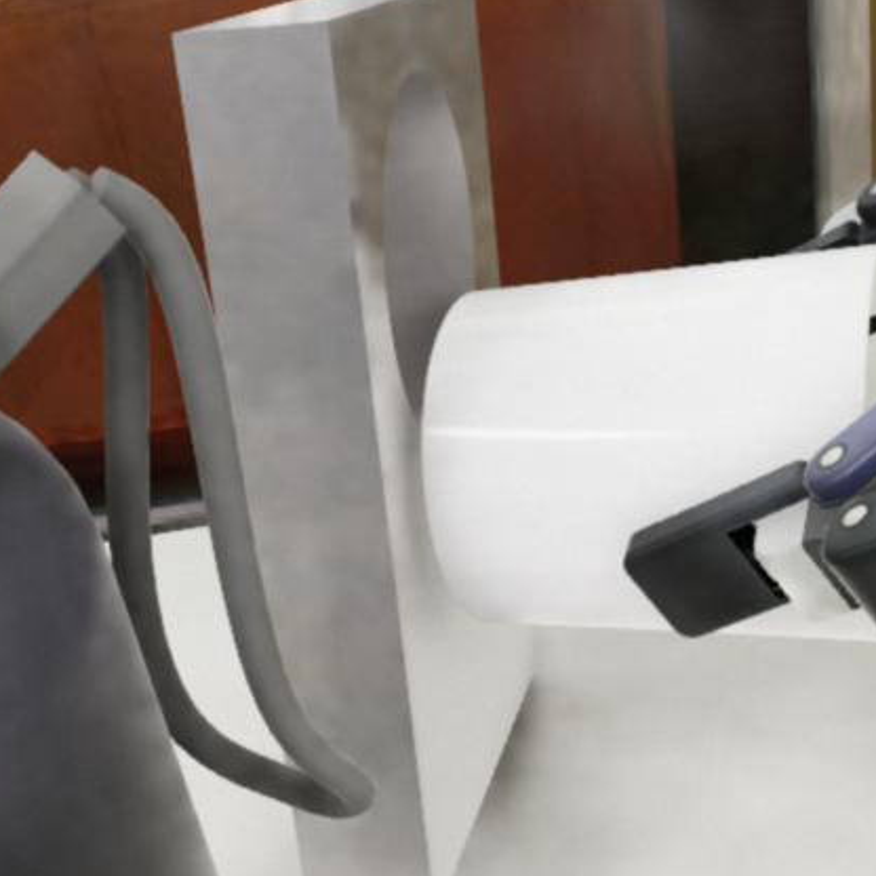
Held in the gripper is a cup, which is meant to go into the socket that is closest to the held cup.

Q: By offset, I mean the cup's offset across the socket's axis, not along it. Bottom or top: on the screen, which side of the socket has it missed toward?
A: bottom
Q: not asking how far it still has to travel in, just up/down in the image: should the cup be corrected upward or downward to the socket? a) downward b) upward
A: b
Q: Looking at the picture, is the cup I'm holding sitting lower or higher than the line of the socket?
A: lower
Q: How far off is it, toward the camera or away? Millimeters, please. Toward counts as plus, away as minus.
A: -7 mm
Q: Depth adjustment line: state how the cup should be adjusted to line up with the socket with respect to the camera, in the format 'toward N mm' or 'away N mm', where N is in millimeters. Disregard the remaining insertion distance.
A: toward 7 mm
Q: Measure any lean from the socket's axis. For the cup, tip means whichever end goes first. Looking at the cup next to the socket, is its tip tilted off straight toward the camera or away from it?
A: Its tip is tilted off away from the camera.
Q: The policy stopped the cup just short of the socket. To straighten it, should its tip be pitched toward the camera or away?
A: Its tip should be pitched toward the camera.
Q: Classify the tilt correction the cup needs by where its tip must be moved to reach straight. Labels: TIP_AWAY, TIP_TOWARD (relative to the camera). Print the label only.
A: TIP_TOWARD
